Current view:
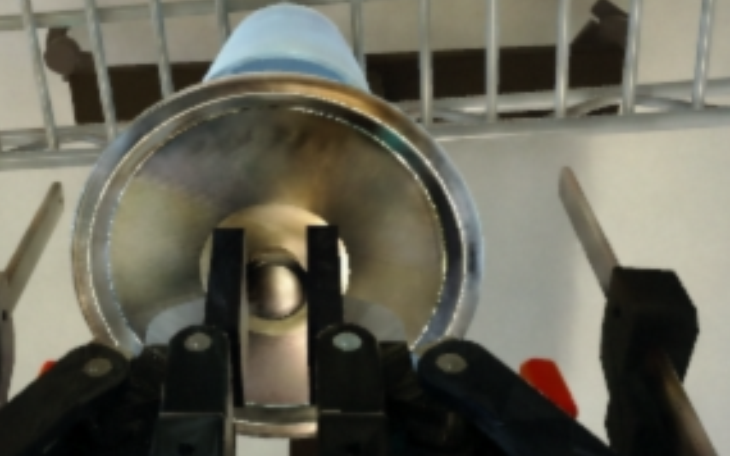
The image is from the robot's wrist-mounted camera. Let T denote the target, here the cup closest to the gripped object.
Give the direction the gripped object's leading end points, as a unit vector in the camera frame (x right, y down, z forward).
[0.06, -0.35, 0.93]

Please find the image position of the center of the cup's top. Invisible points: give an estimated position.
(281, 151)

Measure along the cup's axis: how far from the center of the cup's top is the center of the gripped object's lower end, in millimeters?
7.1 mm

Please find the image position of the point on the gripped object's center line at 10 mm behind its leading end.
(273, 283)

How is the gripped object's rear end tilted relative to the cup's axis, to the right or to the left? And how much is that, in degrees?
Right, 0.9°

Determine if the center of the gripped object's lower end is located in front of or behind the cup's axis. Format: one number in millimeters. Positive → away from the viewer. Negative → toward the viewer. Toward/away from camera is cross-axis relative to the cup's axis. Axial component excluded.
26.9

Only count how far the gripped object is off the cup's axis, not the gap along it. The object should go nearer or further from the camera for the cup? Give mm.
Nearer, 26.9 mm.

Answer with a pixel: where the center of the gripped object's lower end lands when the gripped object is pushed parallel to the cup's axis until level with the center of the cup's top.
(275, 248)

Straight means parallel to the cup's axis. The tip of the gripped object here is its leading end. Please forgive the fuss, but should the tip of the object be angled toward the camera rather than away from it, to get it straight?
Yes

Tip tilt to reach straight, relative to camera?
4.2° toward the camera.

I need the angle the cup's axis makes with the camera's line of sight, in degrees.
24.6°

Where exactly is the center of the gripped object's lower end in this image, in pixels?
(274, 263)
